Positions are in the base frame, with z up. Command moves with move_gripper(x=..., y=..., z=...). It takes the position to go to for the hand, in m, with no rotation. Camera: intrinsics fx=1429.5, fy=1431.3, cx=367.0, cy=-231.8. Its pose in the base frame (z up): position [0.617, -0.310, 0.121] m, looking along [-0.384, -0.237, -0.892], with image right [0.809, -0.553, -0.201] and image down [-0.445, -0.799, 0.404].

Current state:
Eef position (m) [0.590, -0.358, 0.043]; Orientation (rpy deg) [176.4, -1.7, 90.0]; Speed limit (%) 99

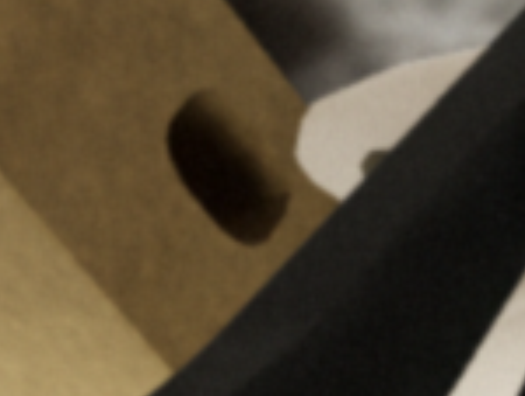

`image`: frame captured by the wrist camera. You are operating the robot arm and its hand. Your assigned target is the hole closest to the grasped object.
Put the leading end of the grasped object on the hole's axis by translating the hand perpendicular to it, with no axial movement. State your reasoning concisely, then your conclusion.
Now at [0.590, -0.358, 0.043]
Move by [0.001, -0.003, -0.004]
x: 0.590 + 0.001 = 0.591
y: -0.358 - 0.003 = -0.361
z: 0.043 - 0.004 = 0.039
So: move_gripper(x=0.591, y=-0.361, z=0.039)
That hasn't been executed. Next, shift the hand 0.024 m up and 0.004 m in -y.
move_gripper(x=0.590, y=-0.362, z=0.067)
